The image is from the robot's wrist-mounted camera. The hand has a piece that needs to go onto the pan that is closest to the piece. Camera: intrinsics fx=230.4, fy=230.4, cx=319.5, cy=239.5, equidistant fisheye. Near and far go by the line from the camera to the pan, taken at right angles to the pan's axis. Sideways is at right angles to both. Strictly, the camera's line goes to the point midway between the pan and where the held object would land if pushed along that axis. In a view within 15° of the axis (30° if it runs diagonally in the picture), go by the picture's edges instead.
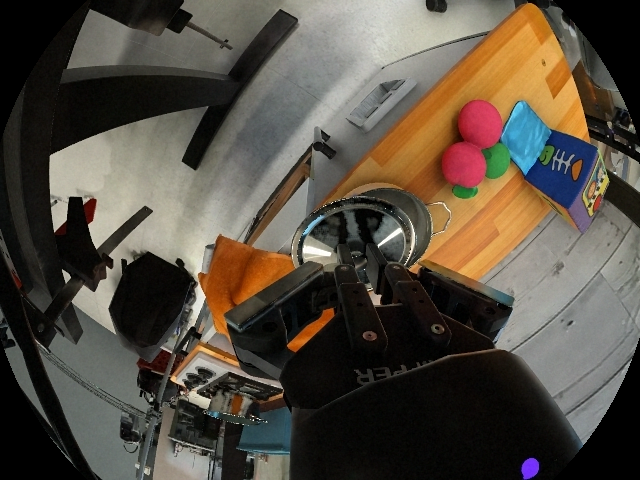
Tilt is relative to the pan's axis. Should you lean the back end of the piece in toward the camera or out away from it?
toward
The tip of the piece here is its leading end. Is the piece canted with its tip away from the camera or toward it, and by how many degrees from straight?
Tip toward the camera, 3°
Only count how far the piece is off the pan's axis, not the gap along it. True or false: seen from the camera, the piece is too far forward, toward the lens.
True
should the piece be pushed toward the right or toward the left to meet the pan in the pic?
toward the right
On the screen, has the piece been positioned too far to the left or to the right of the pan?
It has been positioned too far to the left.
